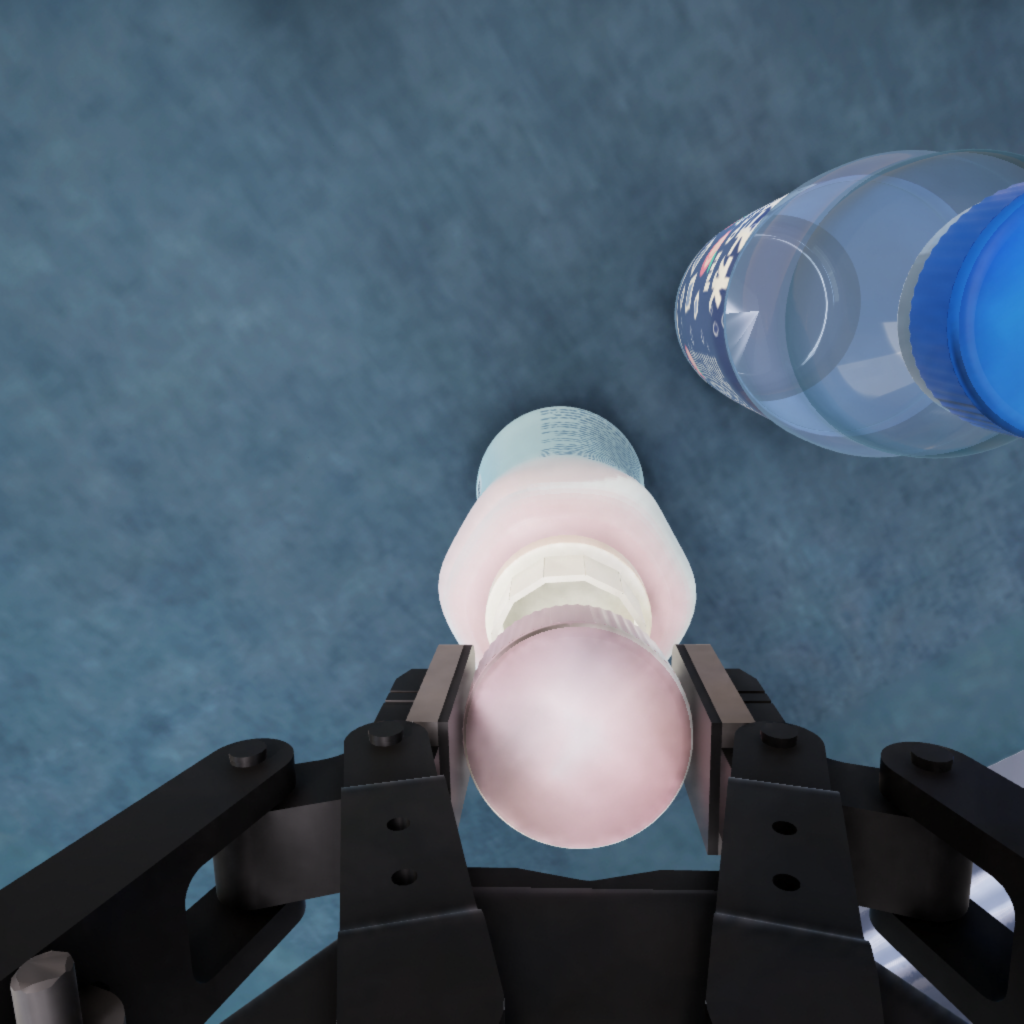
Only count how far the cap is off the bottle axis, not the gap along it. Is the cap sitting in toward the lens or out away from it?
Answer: out
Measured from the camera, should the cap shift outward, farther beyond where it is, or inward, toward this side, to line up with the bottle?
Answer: Inward
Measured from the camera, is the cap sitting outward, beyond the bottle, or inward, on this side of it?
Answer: Outward
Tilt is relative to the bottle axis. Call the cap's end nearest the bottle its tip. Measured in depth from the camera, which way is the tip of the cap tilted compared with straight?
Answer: Away from the camera
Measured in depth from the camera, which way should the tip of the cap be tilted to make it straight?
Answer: Toward the camera
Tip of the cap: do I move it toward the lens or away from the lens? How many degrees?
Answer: Toward the lens, 11.4°
